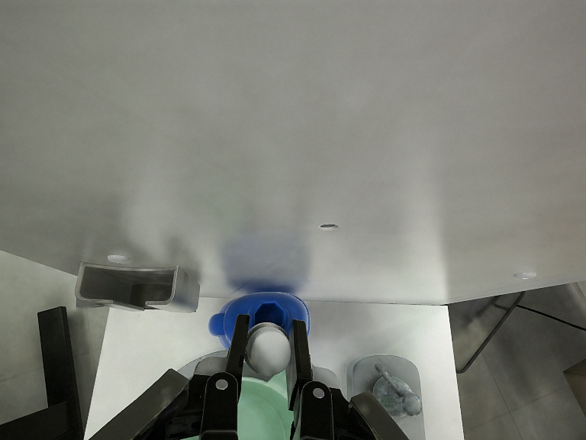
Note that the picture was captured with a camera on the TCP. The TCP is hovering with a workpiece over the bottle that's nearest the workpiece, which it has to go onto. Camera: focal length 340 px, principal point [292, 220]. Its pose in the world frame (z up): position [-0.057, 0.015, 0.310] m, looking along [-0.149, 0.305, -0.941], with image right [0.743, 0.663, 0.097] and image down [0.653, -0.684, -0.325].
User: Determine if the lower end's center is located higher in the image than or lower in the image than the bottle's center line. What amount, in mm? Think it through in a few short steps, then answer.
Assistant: Lower end at [266, 347], bottle at [269, 318]
Gap along the axis ≈ 2.7 mm
Pushed straight on, it lands at [266, 347]
Its miss has a component of 28.9 px toward the bottom of the picture
Scale that way ≈ 1.95 px/mm
Offset = 28.9 / 1.95 = 14.8 mm
Answer: Lower, 14.8 mm

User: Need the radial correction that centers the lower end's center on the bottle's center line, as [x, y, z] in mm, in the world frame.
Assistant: [-8.8, 12.0, 0.0]

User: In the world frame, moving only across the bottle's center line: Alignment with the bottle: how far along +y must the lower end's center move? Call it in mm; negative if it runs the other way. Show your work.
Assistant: Move right ≈ 1.4 mm, along [0.75, 0.67, 0.00]
Move toward the bottom of the picture ≈ -14.8 mm, along [0.67, -0.75, 0.00]
y: 1.4 × 0.67 + -14.8 × -0.75 = 12.0 mm
Answer: 12.0

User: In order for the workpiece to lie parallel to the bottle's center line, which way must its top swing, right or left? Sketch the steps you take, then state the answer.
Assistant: Lower end at [266, 347]
20 mm back along its center line: [269, 351]
If it were straight, that would be at [267, 348]
The difference has a component of 2.6 px right
At about 2.13 px/mm, that's 2.6 / 2.13 = 1.2 mm
Its top leans asin(1.2 / 20) = 3° that way, so its lower end points left
Answer: Left

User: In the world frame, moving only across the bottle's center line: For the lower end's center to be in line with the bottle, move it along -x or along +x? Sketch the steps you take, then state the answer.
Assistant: Move right ≈ 1.4 mm, along [0.75, 0.67, 0.00]
Move toward the bottom of the picture ≈ -14.8 mm, along [0.67, -0.75, 0.00]
x: 1.4 × 0.75 + -14.8 × 0.67 = -8.9 mm
Answer: -x

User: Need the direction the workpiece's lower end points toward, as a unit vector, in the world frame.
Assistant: [-0.08, 0.00, -1.00]

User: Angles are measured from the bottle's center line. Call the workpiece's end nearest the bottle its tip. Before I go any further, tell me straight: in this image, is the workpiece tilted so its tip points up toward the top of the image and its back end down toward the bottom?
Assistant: Yes

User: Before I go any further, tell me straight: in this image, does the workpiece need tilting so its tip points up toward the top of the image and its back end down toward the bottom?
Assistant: No

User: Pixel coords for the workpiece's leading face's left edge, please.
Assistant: [241, 347]

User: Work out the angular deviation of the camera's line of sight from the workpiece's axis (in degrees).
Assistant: 7 degrees

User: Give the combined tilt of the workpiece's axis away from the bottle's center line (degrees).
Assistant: 5 degrees
